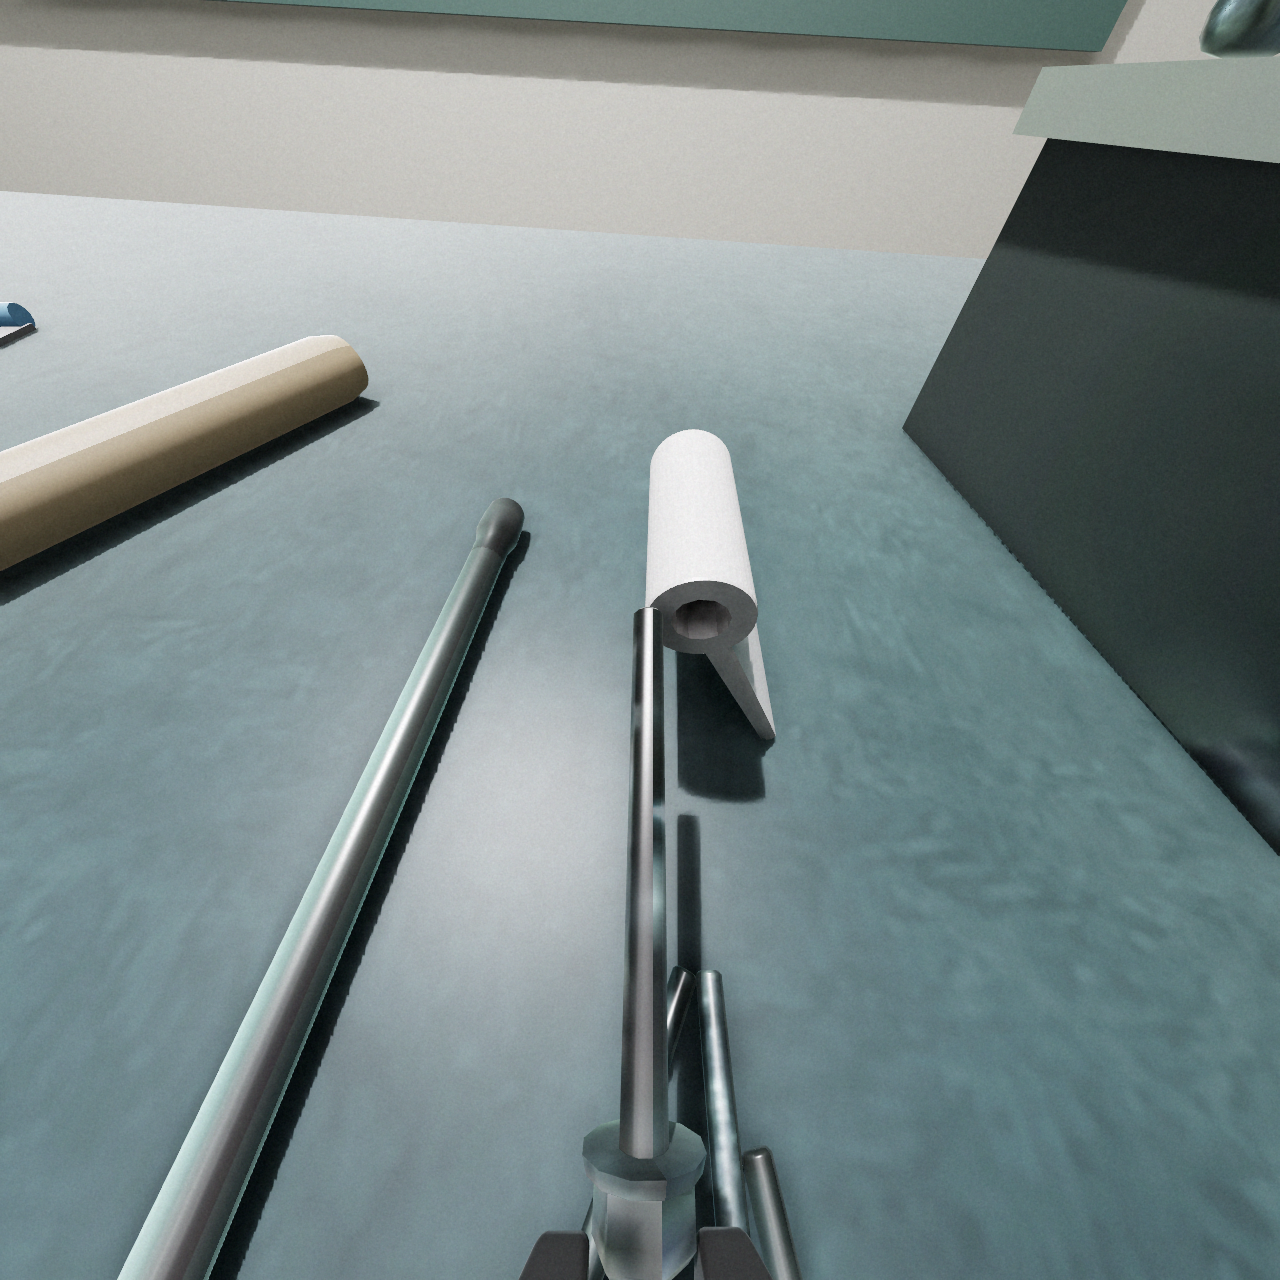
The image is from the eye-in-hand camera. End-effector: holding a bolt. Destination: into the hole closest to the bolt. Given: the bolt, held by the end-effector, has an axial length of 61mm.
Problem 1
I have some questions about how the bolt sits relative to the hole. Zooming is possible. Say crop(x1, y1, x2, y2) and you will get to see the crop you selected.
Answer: crop(500, 450, 880, 830)
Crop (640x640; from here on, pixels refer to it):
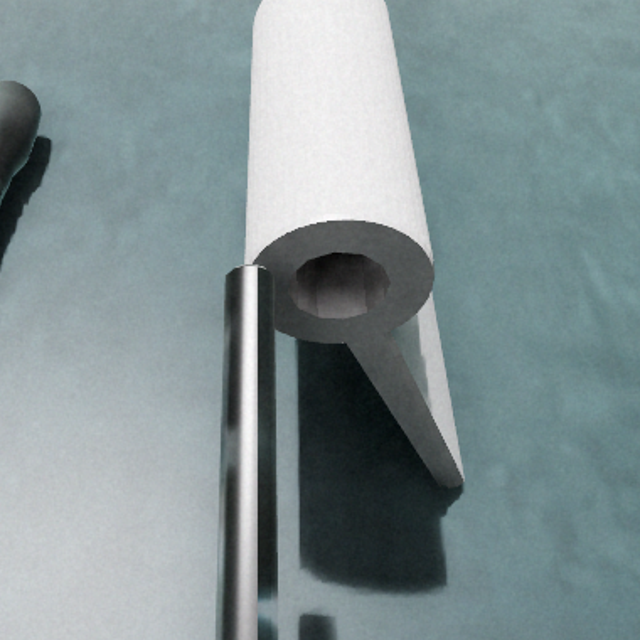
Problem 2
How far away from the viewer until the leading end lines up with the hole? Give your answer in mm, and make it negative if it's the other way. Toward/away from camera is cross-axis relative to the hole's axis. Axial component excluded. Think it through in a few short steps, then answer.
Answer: Leading end at [249, 274], hole at [338, 287]
Gap along the axis ≈ 4.1 mm
Pushed straight in, it lands at [250, 240]
Its miss has a component of 49.1 px toward the viewer
Scale that way ≈ 7.35 px/mm
Offset = 49.1 / 7.35 = 6.7 mm
Final answer: 6.7
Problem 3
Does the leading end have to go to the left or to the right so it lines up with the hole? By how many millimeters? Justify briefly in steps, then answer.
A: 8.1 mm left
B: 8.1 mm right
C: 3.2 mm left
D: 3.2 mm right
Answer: Leading end at [249, 274], hole at [338, 287]
Gap along the axis ≈ 4.1 mm
Pushed straight in, it lands at [250, 240]
Its miss has a component of 86.9 px to the left
Scale that way ≈ 10.76 px/mm
Offset = 86.9 / 10.76 = 8.1 mm
Final answer: B
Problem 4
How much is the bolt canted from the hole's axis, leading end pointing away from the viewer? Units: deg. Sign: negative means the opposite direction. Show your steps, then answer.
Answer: If it were straight, the bolt would be seen about 48° from end-on
It's seen about 58° from end-on
Its rear end leans 58 - 48 = 10° away from the viewer, so its leading end points toward the viewer
Final answer: -10
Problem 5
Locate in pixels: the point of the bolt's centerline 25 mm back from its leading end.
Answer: [247, 574]
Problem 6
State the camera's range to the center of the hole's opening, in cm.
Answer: 7.2 cm
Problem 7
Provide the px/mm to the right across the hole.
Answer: 10.5
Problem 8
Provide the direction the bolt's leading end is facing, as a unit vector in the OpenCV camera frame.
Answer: [0.02, -0.87, 0.48]
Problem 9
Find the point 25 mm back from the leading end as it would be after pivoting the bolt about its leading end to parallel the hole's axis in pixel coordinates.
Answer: [241, 556]
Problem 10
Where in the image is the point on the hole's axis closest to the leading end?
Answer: [341, 320]
